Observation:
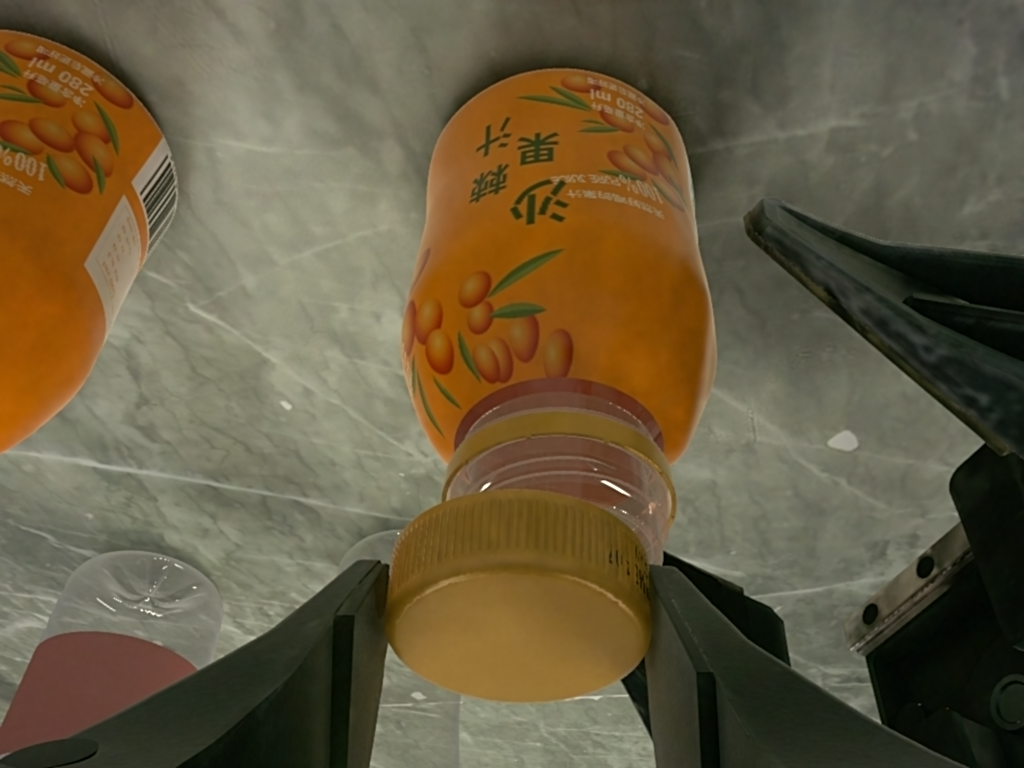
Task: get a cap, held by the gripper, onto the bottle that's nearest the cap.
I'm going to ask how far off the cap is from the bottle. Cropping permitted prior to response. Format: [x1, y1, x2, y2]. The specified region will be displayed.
[300, 278, 790, 768]
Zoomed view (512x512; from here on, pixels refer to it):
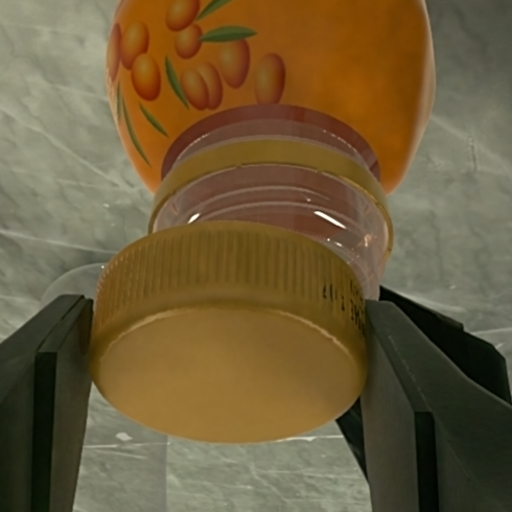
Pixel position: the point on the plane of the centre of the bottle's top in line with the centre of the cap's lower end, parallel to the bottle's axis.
(230, 280)
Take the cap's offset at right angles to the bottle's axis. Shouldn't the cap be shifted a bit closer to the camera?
No
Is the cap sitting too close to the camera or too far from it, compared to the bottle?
Too close
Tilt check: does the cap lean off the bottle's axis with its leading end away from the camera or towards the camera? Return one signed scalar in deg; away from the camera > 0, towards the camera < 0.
1
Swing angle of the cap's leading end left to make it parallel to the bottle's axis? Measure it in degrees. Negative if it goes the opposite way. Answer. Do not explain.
0
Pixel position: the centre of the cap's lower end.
(229, 305)
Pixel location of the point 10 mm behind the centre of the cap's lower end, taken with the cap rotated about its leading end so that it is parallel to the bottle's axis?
(227, 364)
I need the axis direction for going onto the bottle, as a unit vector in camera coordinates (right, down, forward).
[0.04, -0.71, 0.71]
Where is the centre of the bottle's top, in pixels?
(269, 296)
